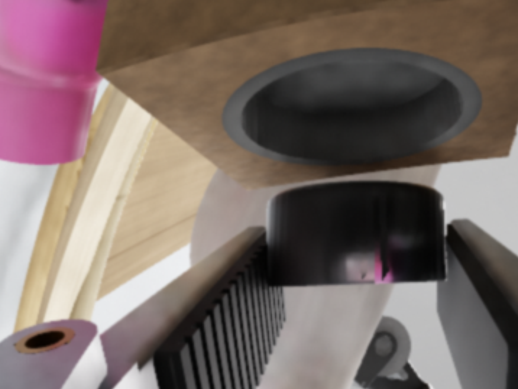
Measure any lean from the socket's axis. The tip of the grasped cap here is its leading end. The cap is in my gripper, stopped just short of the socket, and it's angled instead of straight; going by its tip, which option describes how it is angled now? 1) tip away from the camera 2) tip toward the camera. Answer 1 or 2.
2
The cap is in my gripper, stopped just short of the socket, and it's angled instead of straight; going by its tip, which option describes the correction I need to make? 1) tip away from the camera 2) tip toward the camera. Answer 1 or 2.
1
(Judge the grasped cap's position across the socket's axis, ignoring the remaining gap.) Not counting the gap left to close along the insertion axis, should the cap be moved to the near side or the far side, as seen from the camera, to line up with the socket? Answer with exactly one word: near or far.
near
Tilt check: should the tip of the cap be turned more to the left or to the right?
left
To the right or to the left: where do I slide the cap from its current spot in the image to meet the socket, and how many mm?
To the right, 0.7 mm
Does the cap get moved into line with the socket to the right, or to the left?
right
